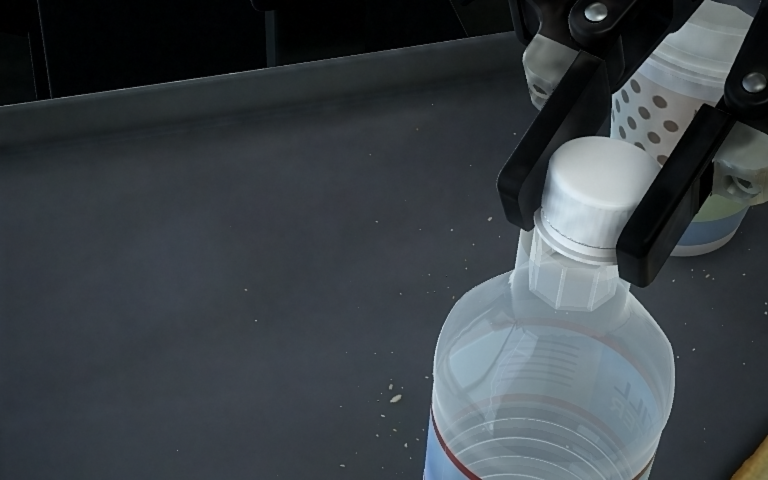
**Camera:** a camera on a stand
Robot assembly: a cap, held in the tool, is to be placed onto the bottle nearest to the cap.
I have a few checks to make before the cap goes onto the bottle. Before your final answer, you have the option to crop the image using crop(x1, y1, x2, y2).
crop(470, 150, 700, 380)
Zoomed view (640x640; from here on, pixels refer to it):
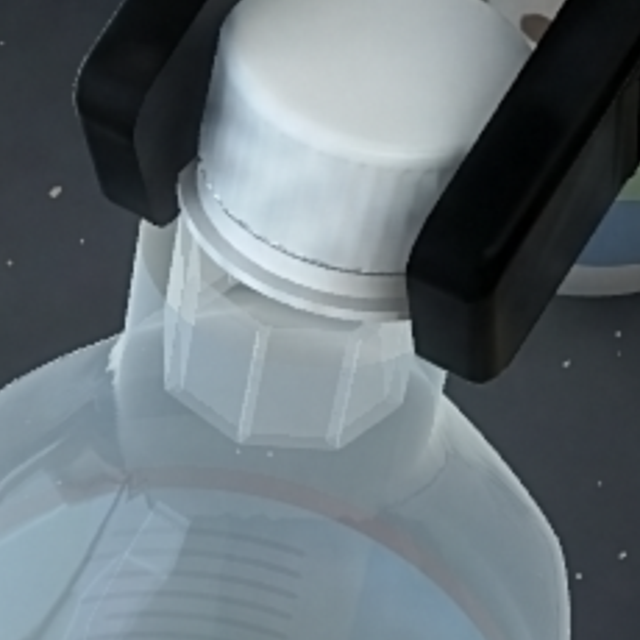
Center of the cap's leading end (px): (345, 212)
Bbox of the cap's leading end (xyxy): [176, 107, 513, 325]
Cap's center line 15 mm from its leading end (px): (380, 66)
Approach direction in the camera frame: [-0.03, 0.70, 0.71]
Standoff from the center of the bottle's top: 8 mm
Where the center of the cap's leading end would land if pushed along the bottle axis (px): (331, 280)
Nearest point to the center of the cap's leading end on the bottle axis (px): (316, 185)

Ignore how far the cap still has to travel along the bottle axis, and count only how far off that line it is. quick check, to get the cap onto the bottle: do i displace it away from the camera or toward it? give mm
away from the camera, 3 mm

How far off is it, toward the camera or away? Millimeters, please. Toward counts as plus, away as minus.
+3 mm

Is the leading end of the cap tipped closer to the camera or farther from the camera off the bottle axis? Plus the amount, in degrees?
Closer, 5.4°

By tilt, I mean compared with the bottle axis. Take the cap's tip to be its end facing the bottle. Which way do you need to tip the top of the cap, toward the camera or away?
toward

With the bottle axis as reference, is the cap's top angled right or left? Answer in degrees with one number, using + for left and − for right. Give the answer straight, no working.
-1.5
